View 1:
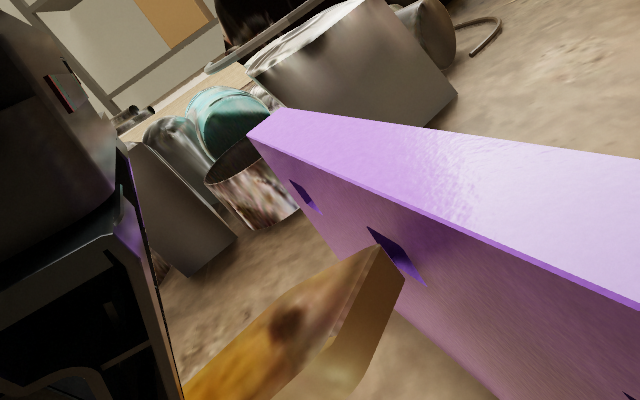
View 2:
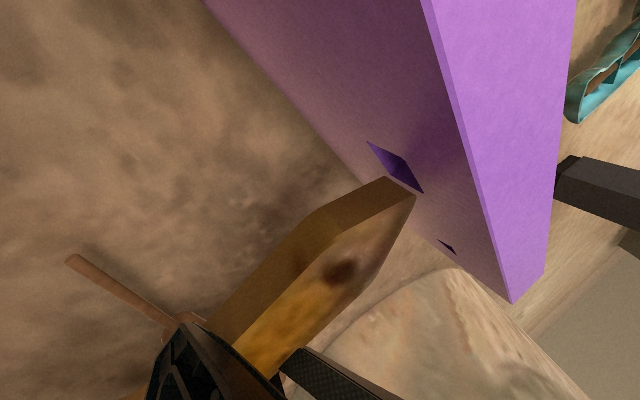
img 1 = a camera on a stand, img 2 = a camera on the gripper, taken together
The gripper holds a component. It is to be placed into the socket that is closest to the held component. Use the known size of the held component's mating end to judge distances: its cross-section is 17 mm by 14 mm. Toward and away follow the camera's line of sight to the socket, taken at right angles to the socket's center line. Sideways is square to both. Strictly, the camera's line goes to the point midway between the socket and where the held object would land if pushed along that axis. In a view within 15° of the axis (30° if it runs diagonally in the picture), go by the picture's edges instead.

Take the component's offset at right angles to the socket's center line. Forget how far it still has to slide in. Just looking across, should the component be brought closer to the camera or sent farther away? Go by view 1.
farther away

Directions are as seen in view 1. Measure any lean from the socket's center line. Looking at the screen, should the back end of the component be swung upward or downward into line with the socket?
upward
